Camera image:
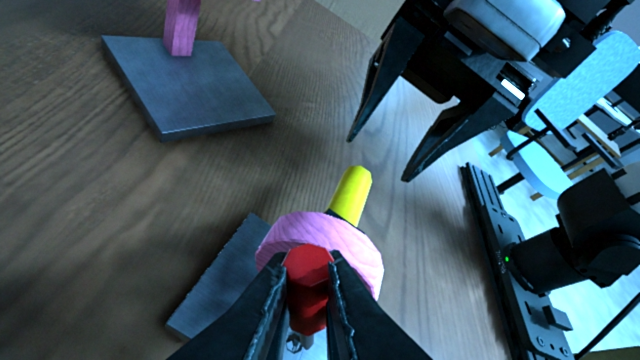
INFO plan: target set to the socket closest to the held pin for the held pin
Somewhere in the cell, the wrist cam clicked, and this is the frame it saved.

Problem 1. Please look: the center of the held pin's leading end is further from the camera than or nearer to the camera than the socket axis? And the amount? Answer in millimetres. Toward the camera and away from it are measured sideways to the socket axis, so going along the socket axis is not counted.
Nearer, 1.9 mm
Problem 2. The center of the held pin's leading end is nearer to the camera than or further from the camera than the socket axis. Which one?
Nearer
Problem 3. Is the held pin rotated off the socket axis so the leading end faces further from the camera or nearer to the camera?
Further
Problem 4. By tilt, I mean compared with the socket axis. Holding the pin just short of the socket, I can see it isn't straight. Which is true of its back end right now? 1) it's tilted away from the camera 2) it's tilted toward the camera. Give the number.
2
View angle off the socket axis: 26°
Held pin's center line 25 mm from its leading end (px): (307, 316)
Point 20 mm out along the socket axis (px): (314, 332)
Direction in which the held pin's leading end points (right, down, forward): [-0.04, 0.79, 0.61]
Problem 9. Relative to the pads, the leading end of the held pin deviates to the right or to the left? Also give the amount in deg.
0°
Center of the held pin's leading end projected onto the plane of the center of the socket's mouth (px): (293, 352)
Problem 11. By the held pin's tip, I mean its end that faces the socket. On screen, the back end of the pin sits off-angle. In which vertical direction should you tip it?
Down
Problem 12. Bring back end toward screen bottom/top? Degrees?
Toward screen bottom, 21°
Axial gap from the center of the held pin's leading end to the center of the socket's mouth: 13.9 mm
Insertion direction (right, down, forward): [-0.47, 0.56, 0.68]
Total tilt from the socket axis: 28°
